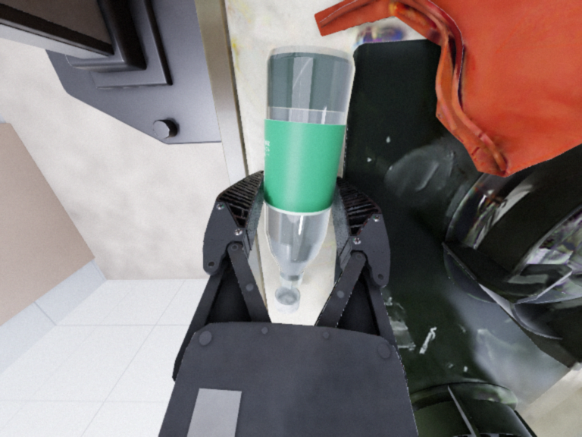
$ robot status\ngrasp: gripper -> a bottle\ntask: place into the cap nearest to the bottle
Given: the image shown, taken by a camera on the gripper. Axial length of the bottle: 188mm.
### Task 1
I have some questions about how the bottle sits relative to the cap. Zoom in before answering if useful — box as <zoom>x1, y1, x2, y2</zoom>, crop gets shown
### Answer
<zoom>220, 230, 350, 360</zoom>
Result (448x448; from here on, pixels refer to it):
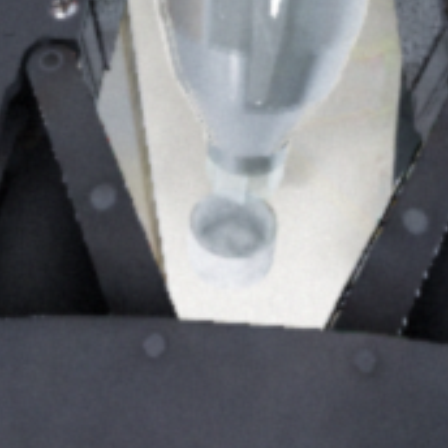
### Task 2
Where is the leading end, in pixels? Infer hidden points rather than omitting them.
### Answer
[244, 174]
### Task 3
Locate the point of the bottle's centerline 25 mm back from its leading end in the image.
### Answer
[249, 112]
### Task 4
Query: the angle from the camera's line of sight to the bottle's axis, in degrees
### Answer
44.6
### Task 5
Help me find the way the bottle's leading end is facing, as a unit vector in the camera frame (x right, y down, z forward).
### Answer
[-0.07, 0.88, 0.47]
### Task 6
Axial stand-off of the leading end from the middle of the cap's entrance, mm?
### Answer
20.3 mm
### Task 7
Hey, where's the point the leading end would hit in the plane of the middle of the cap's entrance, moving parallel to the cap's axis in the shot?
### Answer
[239, 221]
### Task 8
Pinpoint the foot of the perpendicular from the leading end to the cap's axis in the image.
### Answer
[238, 174]
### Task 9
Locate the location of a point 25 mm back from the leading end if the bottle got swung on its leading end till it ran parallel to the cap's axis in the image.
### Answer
[250, 112]
